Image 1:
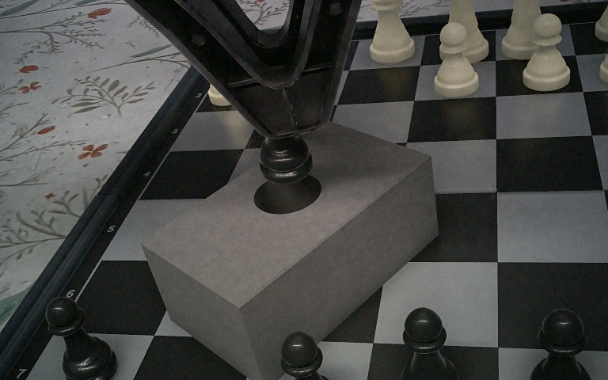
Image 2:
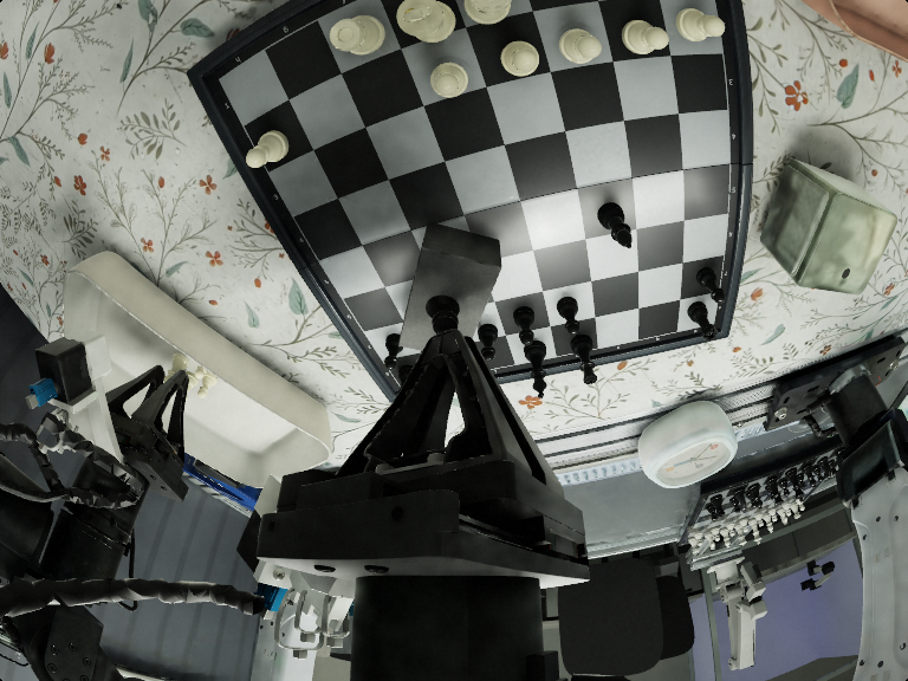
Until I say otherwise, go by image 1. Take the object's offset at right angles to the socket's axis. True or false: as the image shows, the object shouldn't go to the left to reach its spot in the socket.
False
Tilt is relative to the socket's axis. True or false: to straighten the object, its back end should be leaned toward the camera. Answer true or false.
false
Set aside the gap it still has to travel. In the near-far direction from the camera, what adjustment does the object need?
Move it farther from the camera.
